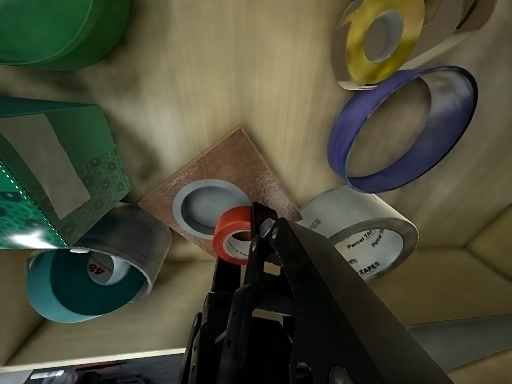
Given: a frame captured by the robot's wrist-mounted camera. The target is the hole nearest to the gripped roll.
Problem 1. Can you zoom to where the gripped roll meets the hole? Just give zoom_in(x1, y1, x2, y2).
zoom_in(110, 130, 330, 350)
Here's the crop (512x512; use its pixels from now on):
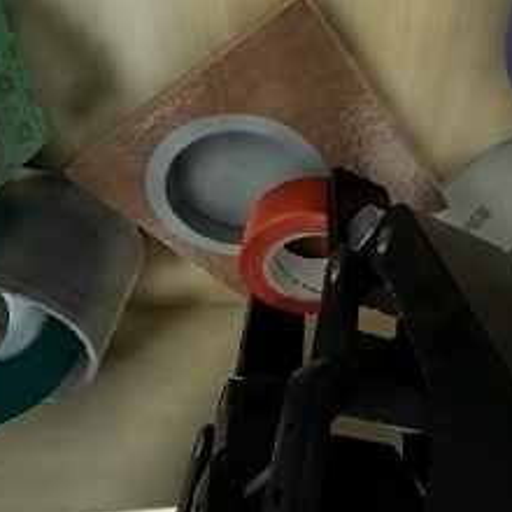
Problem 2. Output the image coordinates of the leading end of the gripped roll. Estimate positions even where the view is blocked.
[316, 230]
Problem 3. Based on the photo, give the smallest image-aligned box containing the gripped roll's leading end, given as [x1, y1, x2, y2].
[248, 175, 384, 275]
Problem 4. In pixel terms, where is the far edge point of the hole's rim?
[244, 245]
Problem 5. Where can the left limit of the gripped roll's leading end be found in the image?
[247, 226]
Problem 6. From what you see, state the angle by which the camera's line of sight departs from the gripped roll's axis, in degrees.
45°
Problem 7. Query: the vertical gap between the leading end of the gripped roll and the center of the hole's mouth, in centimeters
0.5 cm
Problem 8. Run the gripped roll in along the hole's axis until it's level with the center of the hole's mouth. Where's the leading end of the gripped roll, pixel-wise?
[316, 221]
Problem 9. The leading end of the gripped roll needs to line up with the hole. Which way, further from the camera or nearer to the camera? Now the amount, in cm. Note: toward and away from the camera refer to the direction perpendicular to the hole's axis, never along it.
nearer, 1.4 cm
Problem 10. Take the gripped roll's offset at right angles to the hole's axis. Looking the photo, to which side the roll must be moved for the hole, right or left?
Left
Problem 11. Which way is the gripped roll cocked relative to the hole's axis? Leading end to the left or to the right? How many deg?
right, 4°
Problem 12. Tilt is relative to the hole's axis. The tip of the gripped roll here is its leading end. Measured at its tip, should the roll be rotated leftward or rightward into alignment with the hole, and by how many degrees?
Leftward, 4°
